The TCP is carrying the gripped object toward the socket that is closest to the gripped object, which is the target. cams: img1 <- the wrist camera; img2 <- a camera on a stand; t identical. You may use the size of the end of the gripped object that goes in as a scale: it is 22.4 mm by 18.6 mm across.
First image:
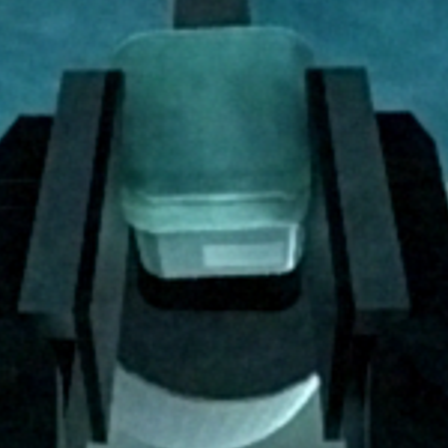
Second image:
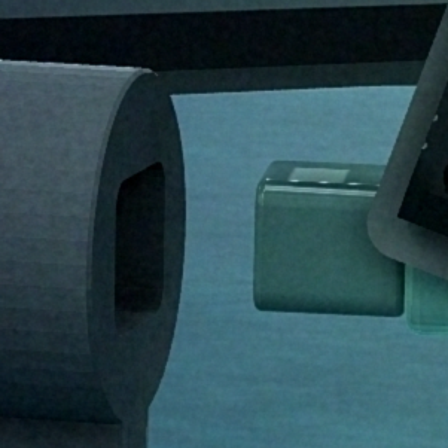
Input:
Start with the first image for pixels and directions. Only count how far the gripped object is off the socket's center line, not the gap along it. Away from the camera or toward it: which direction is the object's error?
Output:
Toward the camera.

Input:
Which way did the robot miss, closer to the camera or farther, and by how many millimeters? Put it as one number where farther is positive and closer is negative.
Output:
-3 mm

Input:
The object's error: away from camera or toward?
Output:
Toward the camera.

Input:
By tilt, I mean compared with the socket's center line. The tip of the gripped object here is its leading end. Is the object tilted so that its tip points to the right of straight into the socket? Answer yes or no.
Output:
yes

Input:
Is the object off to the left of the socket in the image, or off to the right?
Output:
It's off to the left.
